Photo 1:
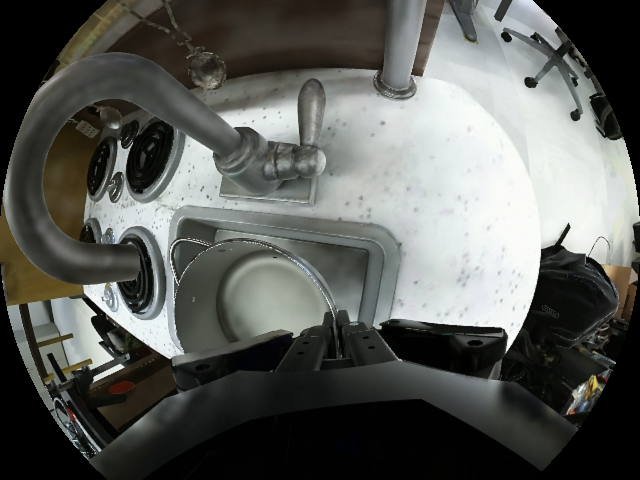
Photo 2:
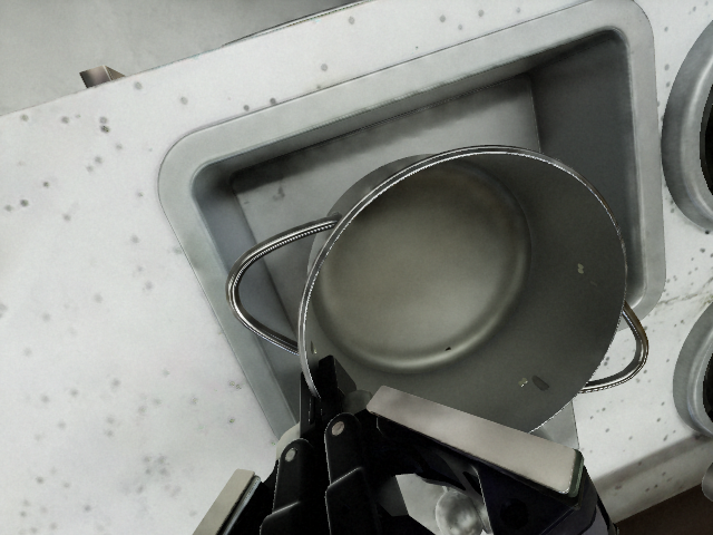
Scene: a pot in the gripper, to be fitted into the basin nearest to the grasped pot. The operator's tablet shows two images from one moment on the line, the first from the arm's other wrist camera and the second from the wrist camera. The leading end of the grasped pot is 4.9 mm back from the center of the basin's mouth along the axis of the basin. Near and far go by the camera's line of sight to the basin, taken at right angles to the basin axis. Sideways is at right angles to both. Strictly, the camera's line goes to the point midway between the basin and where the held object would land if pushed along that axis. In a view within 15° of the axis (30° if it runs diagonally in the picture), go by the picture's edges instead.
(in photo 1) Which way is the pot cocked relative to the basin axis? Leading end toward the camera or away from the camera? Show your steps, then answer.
Leading end at [272, 312]
50 mm back along its center line: [250, 330]
If it were straight, that would be at [247, 332]
The difference has a component of 3.3 px toward the camera
At about 1.08 px/mm, that's 3.3 / 1.08 = 3.1 mm
Its rear end leans asin(3.1 / 50) = 4° that way, so its leading end points away from the camera
=> Away
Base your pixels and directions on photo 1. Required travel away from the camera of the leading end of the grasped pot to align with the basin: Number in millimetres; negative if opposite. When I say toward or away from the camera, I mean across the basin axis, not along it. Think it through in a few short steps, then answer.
Photo 1: leading end at [272, 312], basin at [253, 307]
Photo 2: leading end at [420, 270], basin at [454, 248]
Let g be the gap along the axis, d the offset away from photo 1's camera, and s the offset downward in photo 1
s ≈ 14.2 mm
In photo 1 it looks -13.0 mm out along the axis: 0.54 g + 0.84 d - 0.05 s = -13.0
In photo 2 it looks 18.2 mm across the axis (down is positive): -1.0 d + 0.04 s = 18.2
Solving: g = 4.7 mm, d = -17.6 mm
=> +17.6
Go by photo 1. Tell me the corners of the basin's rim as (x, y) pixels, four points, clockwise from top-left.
[178, 215], [386, 242], [354, 396], [176, 340]
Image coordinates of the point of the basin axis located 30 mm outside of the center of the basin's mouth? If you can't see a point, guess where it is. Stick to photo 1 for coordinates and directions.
[237, 317]
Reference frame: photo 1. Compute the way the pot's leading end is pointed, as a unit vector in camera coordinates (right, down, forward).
[0.13, 0.04, 0.99]
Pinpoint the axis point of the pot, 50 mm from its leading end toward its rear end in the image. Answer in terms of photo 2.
[459, 312]
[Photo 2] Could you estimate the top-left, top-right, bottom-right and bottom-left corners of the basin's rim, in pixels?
[182, 173], [627, 22], [648, 302], [306, 442]
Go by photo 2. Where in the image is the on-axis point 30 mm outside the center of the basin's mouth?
[482, 264]
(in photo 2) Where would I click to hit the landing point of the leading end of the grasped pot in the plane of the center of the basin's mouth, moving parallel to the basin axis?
[417, 267]
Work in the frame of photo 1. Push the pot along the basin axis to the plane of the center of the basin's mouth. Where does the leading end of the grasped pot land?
[274, 310]
